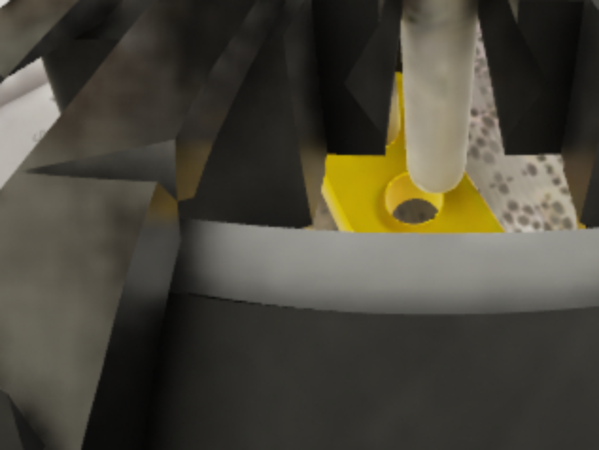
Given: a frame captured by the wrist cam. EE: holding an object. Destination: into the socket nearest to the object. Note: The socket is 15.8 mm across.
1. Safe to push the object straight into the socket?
Not yet. Tilt the object's top 12.6° towards the camera, pivoting on its leading end. Shift the object 6.3 mm left and 3.5 mm towards the camera. Then guide it straight in.

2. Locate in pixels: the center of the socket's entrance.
[414, 197]

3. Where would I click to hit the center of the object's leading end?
[435, 178]

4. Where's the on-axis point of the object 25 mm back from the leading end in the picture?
[437, 113]

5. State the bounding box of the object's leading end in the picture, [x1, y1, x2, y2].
[412, 160, 459, 197]

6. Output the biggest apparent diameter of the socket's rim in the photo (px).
57

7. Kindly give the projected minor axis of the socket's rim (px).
50

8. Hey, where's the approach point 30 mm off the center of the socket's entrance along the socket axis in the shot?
[409, 144]

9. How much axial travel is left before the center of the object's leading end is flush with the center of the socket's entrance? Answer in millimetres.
4.9 mm

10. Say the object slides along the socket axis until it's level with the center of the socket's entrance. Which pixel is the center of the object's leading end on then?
[435, 186]
